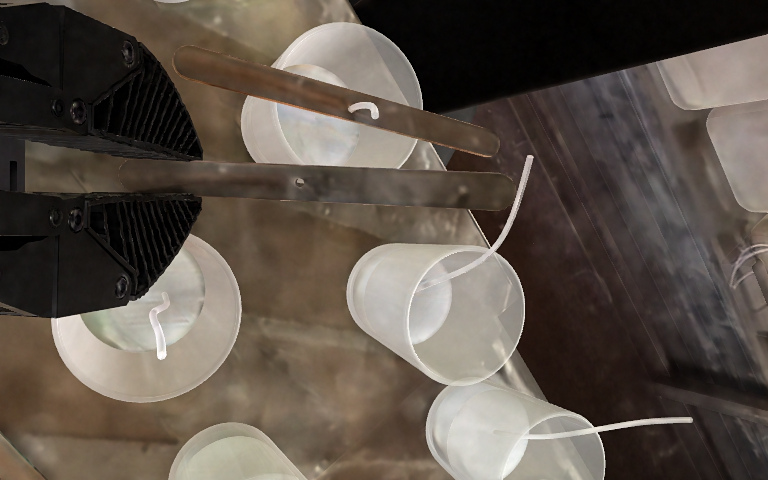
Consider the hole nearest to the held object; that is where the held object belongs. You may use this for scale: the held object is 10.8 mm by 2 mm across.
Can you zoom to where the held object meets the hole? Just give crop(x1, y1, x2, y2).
crop(0, 30, 290, 320)
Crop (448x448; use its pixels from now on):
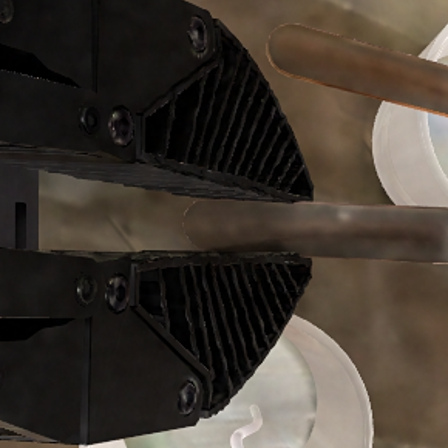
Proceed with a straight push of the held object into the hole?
No. Turn the held object 10.0° clockwise, as seen from its back end. Shift the held object 2.5 mm down in the image. Then push it straight in.
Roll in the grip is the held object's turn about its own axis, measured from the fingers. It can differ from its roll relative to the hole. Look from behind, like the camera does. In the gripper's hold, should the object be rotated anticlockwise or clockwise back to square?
It should be rotated clockwise by 9.5 degrees.
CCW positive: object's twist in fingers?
+9.5°
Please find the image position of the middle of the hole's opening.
(20, 232)
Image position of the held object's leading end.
(184, 224)
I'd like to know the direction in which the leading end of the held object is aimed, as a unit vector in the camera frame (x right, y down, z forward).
[-0.99, -0.05, 0.11]
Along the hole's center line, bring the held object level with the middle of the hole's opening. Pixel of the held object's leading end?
(21, 219)
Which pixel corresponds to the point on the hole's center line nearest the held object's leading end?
(183, 236)
